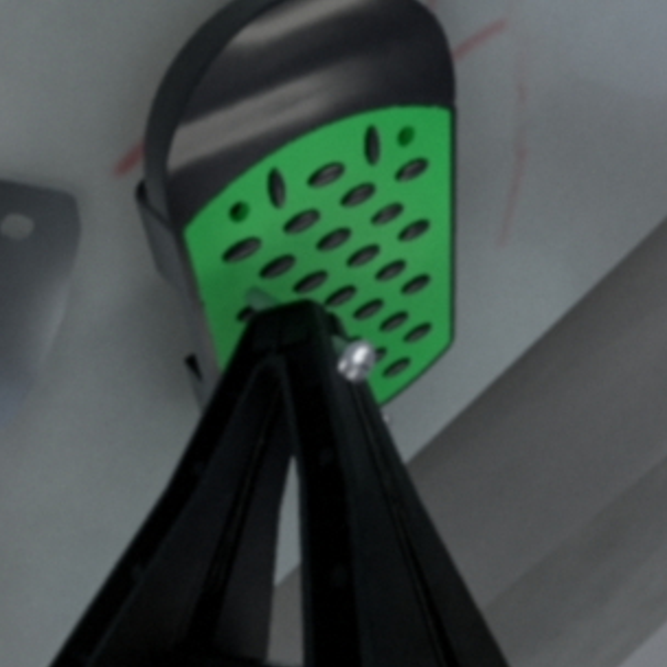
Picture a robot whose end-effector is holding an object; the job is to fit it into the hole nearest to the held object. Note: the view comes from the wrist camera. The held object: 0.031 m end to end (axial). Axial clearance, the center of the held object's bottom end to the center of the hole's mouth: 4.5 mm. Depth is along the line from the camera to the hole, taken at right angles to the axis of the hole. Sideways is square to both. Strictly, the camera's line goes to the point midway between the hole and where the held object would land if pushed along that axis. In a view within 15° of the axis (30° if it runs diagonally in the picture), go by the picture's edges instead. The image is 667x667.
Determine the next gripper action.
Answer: Swing the object's tail end 7° down in the image, pivoting on its leading end. Move the object 10.1 mm up in the image and 12.1 mm closer to the camera. Then slide it straight in.
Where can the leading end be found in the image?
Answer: [252, 295]
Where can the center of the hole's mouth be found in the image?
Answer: [239, 212]
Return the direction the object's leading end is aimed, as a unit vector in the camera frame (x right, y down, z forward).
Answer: [-0.55, -0.37, 0.74]
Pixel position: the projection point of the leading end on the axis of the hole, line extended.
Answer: [251, 222]
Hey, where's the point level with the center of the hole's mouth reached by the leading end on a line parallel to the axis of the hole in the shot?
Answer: [240, 284]
